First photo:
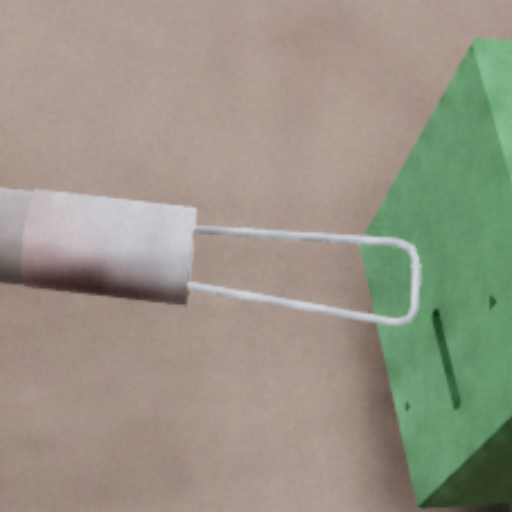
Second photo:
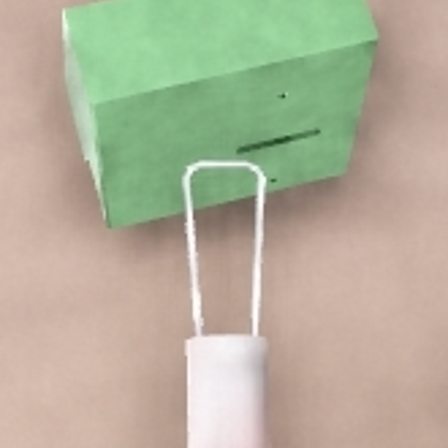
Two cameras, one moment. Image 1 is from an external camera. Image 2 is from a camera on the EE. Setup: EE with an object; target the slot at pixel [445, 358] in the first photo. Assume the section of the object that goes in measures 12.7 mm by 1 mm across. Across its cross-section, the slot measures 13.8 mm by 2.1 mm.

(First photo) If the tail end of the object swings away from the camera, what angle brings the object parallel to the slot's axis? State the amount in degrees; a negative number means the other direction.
-15
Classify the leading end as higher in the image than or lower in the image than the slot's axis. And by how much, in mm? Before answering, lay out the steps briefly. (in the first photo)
Leading end at (419, 284), slot at (445, 358)
Gap along the axis ≈ 2.0 mm
Pushed straight in, it lands at (434, 284)
Its miss has a component of 74.6 px up in the image
Scale that way ≈ 8.16 px/mm
Offset = 74.6 / 8.16 = 9.1 mm
=> higher, 9.1 mm
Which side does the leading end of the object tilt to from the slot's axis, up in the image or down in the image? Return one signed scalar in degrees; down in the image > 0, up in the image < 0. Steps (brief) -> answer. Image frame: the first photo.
Leading end at (419, 284)
50 mm back along its center line: (18, 240)
If it were straight, that would be at (10, 287)
The difference has a component of 53.5 px up in the image
At about 8.71 px/mm, that's 53.5 / 8.71 = 6.1 mm
Its tail end leans asin(6.1 / 50) = 7° that way, so its leading end points down in the image
=> 7
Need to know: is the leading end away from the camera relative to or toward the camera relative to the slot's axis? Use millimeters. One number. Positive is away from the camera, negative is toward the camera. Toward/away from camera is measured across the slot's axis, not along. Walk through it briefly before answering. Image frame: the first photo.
The first photo: leading end at (419, 284), slot at (445, 358)
The second photo: leading end at (223, 160), slot at (278, 141)
Let g be the gap along the axis, d the offset away from the first photo's camera, and s the offset downward in the first photo
s ≈ -9.1 mm
In the first photo it looks 3.2 mm out along the axis: 0.89 g + 0.45 d + 0.02 s = 3.2
In the second photo it looks -9.0 mm across the axis (right is positive): -0.68 d + 0.73 s = -9.0
Solving: g = 2.0 mm, d = 3.5 mm
=> 3.5
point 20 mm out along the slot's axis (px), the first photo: (292, 362)
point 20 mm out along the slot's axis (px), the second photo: (315, 252)
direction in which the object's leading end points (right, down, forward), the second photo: [-0.02, -0.98, 0.20]
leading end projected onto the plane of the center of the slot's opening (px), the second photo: (219, 149)
